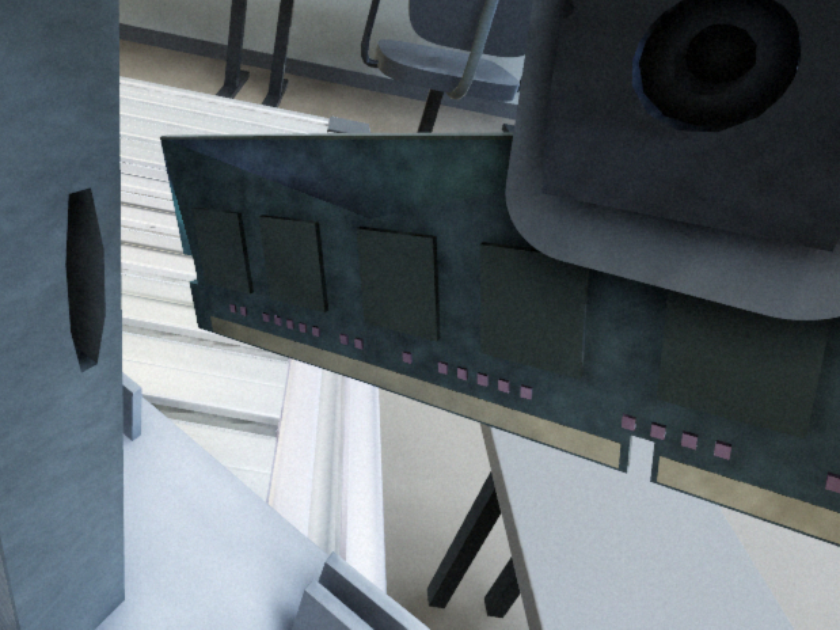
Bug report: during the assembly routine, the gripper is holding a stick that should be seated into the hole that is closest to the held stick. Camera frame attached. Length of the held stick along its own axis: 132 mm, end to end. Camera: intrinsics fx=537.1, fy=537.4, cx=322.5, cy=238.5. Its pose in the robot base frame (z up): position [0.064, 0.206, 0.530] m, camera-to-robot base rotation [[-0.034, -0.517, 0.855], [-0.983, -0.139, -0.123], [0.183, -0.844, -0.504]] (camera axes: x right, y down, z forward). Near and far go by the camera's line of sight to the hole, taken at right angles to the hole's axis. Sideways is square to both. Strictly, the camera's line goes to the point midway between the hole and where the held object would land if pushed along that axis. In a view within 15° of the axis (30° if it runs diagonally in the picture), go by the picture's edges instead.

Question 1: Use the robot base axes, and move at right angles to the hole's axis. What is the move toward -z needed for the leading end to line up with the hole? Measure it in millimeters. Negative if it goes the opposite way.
9
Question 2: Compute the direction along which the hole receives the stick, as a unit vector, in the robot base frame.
[0.61, 0.79, 0.00]
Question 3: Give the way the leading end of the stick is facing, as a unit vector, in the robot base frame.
[0.61, 0.71, -0.35]
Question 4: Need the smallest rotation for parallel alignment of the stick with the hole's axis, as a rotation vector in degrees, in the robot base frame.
[16, -13, 3]
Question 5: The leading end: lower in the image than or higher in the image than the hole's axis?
higher
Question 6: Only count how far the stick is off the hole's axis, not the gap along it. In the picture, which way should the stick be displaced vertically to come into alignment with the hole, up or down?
Down
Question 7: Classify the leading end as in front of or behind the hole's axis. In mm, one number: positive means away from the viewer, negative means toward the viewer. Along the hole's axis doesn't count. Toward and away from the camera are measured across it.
0
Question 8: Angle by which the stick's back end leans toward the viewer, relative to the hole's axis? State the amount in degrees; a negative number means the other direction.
18
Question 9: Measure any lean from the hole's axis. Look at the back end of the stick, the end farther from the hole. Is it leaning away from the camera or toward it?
Toward it
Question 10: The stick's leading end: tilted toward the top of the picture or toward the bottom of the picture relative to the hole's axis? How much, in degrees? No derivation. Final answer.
11° down
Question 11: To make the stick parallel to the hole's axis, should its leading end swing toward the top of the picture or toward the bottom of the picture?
up
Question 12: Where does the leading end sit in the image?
(183, 236)
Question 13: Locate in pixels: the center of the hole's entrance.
(86, 288)
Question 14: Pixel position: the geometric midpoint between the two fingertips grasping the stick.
(698, 154)
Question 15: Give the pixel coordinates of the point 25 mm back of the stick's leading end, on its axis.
(310, 259)
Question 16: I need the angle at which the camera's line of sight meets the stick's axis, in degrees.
38
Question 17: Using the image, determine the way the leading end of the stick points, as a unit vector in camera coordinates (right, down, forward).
[-0.78, -0.12, 0.61]
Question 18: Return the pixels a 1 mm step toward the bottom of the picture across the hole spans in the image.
6.9
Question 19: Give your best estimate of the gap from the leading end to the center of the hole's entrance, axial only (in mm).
8
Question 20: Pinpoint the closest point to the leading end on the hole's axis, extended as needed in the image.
(122, 314)
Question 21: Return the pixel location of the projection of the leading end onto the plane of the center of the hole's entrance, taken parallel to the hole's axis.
(147, 214)
